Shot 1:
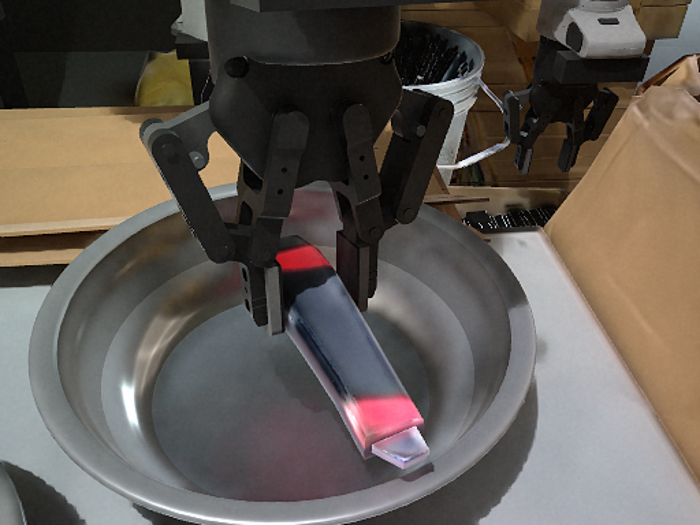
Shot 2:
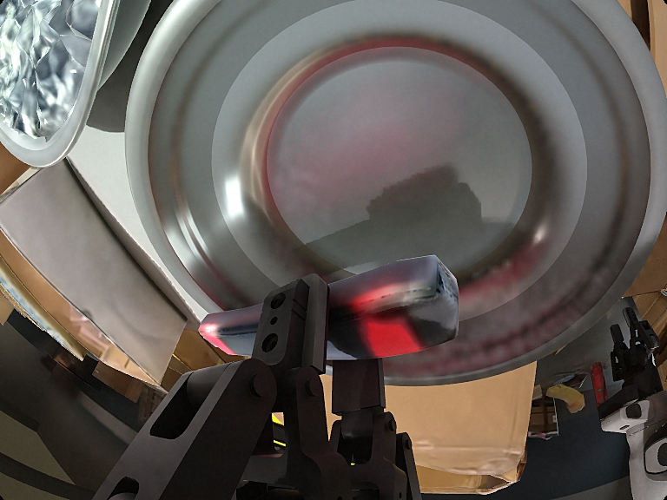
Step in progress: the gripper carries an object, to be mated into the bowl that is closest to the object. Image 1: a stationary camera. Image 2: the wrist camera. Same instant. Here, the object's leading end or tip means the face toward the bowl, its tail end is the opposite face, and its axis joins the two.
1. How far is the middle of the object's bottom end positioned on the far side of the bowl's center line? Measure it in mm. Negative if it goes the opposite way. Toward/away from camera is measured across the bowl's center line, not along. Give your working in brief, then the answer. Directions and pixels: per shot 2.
Shot 2: leading end at [311, 313], bowl at [395, 277]
Shot 1: leading end at [329, 339], bowl at [290, 299]
Let g be the gap along the axis, d the offset away from shot 2's camera, and s the offset to the right in shot 2
s ≈ -32.7 mm
In shot 2 it looks 19.8 mm out along the axis: 0.75 g + 0.65 d + 0.12 s = 19.8
In shot 1 it looks 18.0 mm across the axis (right is positive): 0.96 d + 0.27 s = 18.0
Solving: g = 7.4 mm, d = 27.9 mm
So: 27.9
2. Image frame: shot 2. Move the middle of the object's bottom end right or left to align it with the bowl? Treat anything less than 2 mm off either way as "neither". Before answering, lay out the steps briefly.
Leading end at [311, 313], bowl at [395, 277]
Gap along the axis ≈ 7.5 mm
Pushed straight in, it lands at [315, 301]
Its miss has a component of 73.8 px left
Scale that way ≈ 2.26 px/mm
Offset = 73.8 / 2.26 = 32.7 mm
So: Right
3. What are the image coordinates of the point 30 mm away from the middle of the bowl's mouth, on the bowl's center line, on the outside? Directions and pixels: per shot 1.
[288, 254]
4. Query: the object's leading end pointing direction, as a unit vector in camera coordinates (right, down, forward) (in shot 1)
[-0.02, 0.78, 0.63]
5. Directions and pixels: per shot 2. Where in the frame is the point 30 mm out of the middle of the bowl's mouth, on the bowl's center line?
[390, 342]
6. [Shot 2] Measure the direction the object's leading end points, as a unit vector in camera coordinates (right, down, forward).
[0.22, -0.68, 0.70]
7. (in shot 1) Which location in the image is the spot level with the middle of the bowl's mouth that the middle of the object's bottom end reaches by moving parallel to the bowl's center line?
[328, 350]
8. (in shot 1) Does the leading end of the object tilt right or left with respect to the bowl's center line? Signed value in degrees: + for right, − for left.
0
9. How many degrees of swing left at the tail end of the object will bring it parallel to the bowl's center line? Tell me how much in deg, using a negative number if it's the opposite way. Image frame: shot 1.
0
